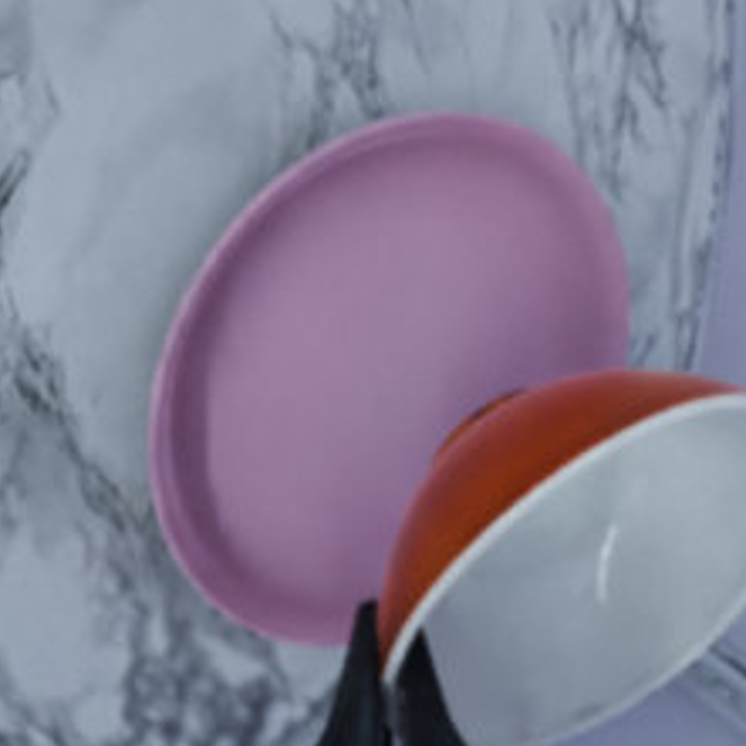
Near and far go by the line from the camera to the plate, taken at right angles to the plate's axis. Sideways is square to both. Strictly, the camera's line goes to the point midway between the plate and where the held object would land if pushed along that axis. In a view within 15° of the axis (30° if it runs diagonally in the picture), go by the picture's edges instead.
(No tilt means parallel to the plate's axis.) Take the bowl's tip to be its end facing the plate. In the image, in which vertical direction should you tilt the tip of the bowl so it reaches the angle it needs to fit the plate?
Down
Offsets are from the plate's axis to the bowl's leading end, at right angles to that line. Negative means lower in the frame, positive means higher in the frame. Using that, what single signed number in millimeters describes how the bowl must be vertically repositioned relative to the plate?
+3.0 mm
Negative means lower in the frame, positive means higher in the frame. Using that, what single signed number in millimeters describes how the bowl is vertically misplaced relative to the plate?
-3.0 mm
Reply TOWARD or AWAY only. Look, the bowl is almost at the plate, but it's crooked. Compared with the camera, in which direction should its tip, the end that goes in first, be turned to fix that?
TOWARD
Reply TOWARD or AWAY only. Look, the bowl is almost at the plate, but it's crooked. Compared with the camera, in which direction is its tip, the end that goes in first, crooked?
AWAY
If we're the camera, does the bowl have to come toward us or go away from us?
away from us
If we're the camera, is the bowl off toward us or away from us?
toward us
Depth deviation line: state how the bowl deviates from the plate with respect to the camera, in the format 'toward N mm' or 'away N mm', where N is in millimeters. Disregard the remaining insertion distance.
toward 4.6 mm
